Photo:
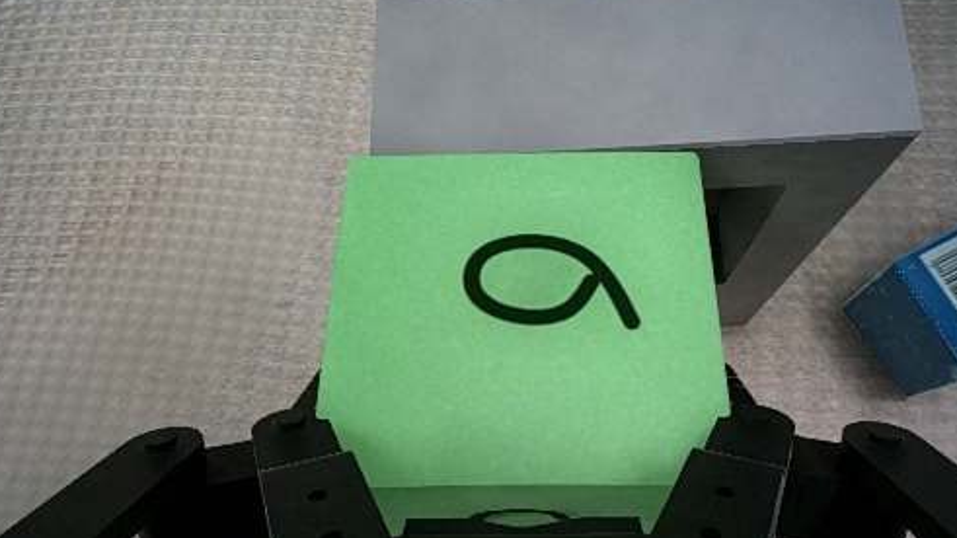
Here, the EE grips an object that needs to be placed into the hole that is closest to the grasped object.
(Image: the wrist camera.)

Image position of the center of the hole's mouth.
(615, 250)
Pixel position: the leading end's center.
(524, 241)
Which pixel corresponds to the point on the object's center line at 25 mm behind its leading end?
(524, 333)
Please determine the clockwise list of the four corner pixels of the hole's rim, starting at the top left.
(460, 202), (789, 184), (725, 284), (500, 293)
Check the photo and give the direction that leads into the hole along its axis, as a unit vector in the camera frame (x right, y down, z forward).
[-0.02, -0.97, 0.25]
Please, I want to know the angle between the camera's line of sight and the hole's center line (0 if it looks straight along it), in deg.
69
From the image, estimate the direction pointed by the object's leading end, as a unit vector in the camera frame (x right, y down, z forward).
[0.00, -0.90, 0.43]
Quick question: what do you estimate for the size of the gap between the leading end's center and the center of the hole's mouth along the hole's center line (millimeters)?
7
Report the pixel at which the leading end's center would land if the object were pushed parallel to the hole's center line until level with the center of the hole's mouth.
(524, 217)
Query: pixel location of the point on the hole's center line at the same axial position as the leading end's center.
(616, 271)
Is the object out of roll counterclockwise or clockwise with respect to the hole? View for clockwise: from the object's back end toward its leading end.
Clockwise
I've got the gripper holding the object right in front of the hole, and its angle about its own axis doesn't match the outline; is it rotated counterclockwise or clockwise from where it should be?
It's rotated 5° clockwise from where it should be.
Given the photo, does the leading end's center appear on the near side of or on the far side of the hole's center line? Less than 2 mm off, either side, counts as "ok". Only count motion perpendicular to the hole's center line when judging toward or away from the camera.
Near side
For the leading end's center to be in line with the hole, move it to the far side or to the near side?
Far side
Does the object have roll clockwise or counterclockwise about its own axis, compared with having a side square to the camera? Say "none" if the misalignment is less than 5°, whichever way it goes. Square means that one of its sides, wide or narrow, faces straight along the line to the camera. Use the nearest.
none
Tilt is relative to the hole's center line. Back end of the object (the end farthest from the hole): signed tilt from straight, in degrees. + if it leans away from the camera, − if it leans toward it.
-11°
